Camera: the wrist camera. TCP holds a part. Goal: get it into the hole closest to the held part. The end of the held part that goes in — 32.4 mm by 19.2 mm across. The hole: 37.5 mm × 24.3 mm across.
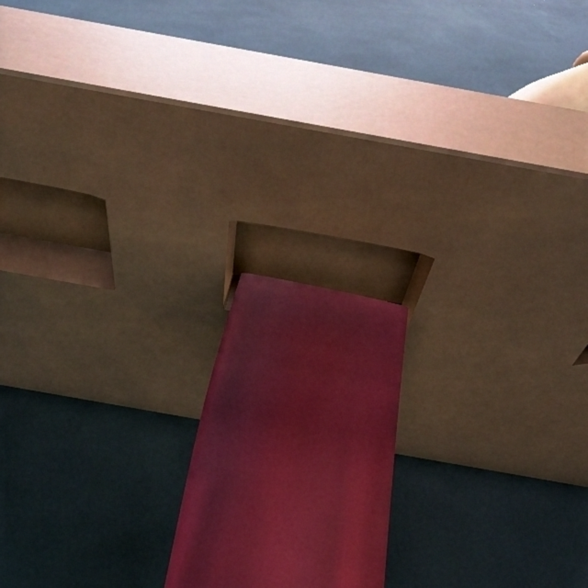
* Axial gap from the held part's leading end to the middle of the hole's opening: 0.002 m
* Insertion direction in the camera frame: [0.12, -0.70, 0.70]

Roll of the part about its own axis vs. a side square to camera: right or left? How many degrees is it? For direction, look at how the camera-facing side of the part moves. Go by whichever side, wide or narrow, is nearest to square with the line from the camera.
5° right
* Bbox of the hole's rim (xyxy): [222, 217, 436, 341]
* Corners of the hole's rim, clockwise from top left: [229, 217], [436, 254], [402, 341], [222, 309]
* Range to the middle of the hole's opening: 11.9 cm

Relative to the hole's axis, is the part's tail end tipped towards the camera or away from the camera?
Towards

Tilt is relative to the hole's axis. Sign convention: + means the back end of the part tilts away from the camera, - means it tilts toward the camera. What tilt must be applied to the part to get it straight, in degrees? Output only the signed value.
+4
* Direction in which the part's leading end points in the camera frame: [0.12, -0.65, 0.75]
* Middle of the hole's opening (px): [322, 284]
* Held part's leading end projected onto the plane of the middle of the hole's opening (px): [317, 314]

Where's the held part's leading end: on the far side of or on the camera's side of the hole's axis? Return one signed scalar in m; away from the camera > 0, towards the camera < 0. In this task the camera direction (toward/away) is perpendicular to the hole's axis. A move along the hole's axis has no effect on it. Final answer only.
0.009

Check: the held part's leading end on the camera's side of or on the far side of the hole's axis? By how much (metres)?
0.009 m to the far side

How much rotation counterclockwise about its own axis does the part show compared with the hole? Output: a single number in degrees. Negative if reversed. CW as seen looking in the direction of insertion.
-1
